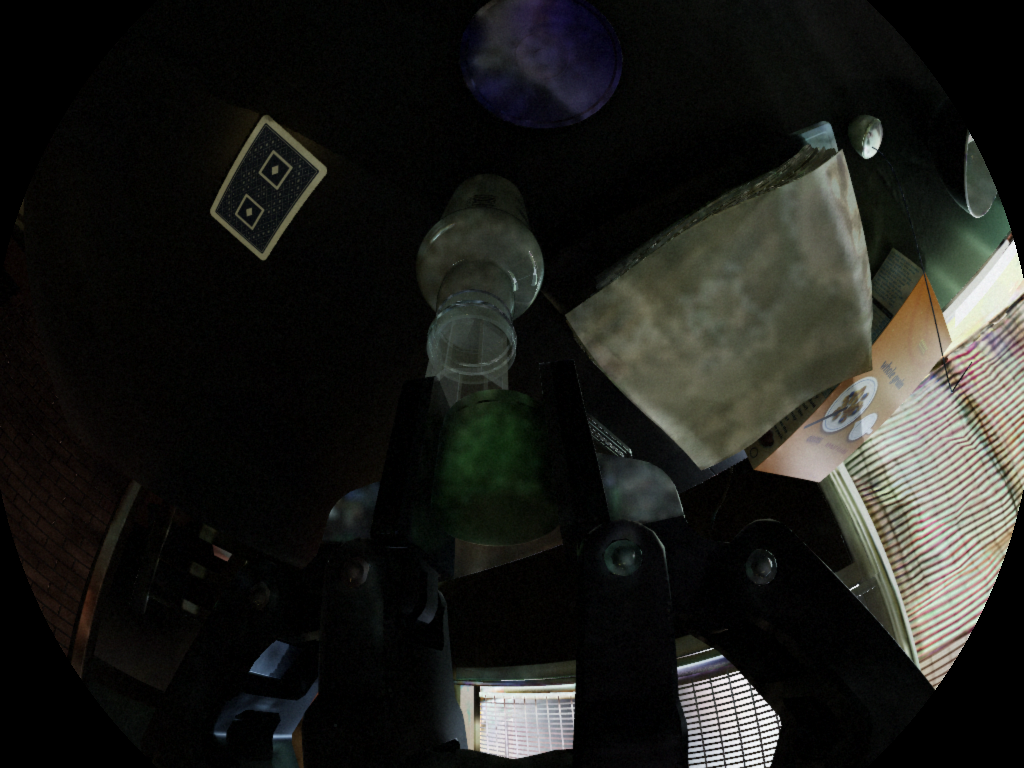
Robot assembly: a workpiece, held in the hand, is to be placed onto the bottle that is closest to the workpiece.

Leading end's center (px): (498, 431)
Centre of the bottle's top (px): (466, 399)
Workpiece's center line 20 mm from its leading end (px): (497, 507)
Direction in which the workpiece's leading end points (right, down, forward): [-0.02, -0.63, 0.77]
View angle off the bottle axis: 46.1°
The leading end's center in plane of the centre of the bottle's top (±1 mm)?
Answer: No
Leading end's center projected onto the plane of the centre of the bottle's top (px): (498, 410)
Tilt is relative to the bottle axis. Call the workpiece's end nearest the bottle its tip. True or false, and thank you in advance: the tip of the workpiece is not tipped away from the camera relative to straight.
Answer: False
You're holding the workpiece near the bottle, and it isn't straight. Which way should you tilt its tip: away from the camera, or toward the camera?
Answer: toward
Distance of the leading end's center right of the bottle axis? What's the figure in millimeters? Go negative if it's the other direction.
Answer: 7
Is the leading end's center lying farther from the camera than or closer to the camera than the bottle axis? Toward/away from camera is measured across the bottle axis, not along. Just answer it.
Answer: Farther
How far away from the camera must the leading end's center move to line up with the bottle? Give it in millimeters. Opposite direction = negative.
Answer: -3
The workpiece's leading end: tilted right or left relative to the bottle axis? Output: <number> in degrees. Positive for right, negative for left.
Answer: 0.8
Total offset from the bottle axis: 8 mm
